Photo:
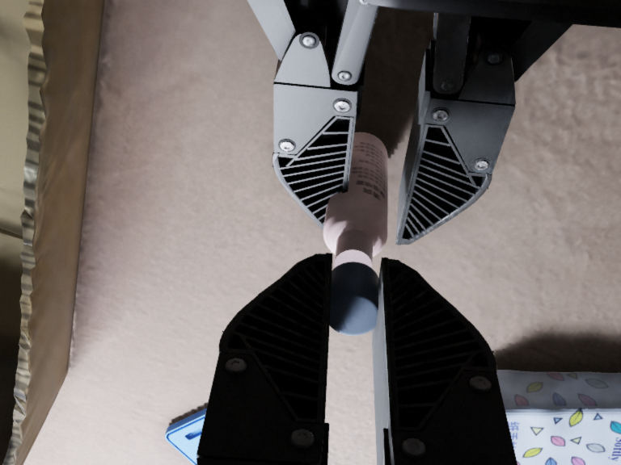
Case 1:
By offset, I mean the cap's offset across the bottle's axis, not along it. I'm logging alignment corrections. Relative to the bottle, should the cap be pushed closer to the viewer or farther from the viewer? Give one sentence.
It should be pushed farther from the viewer.
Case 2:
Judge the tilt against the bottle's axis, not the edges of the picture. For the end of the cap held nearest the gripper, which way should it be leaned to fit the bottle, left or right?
left
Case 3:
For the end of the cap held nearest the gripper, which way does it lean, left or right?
right
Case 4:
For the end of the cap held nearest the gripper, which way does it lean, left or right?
right
